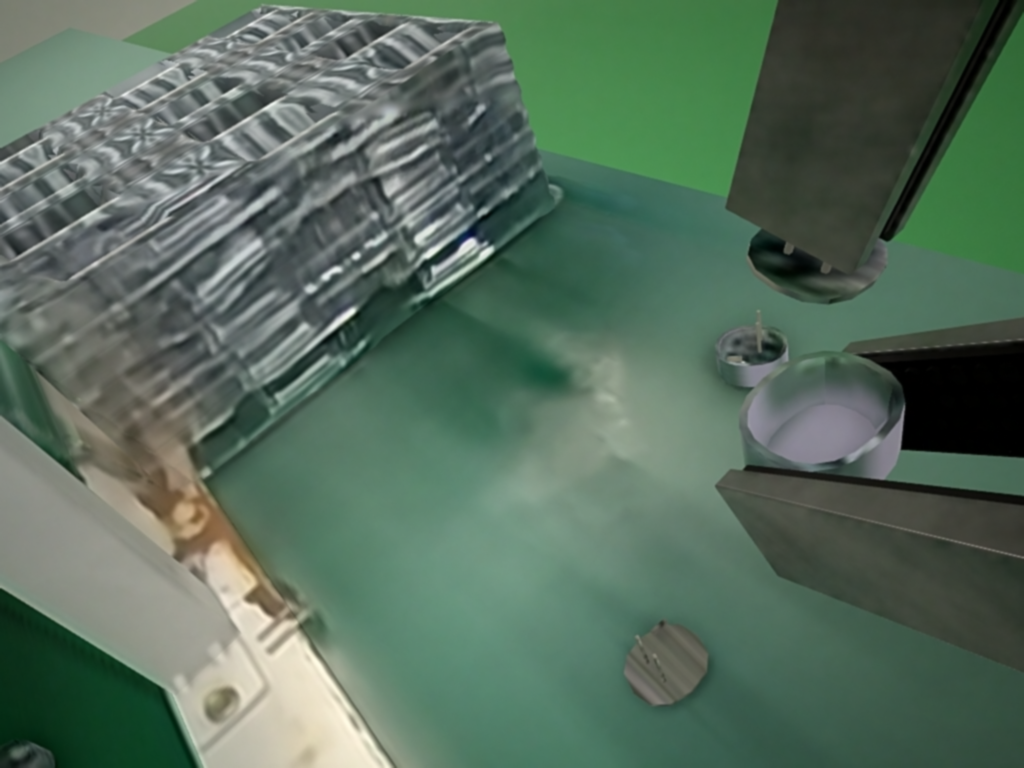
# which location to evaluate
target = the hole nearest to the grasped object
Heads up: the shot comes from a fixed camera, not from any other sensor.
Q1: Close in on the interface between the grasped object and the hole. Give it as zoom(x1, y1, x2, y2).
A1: zoom(554, 30, 1024, 500)
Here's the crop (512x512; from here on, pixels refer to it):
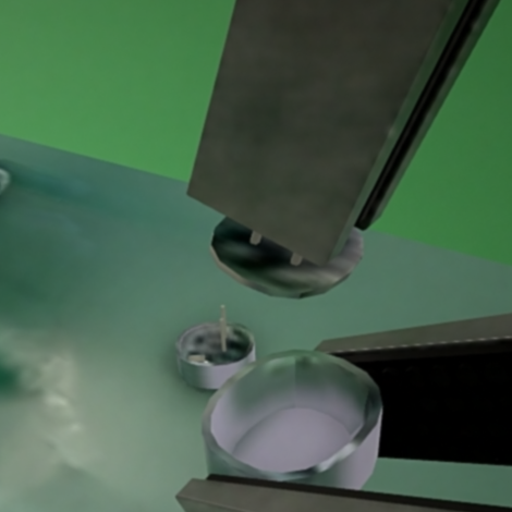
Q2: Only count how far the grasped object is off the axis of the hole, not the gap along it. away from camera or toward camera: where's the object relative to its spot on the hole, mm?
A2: away from camera, 16.3 mm
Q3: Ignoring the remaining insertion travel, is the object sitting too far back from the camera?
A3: Yes.
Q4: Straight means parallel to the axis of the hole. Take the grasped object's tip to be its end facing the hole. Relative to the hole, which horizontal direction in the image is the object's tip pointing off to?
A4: Left
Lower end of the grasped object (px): (284, 247)
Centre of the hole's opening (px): (289, 411)
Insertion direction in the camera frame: [0.30, 0.68, 0.67]
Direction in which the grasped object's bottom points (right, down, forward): [0.01, 0.66, 0.75]
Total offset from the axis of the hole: 16.3 mm
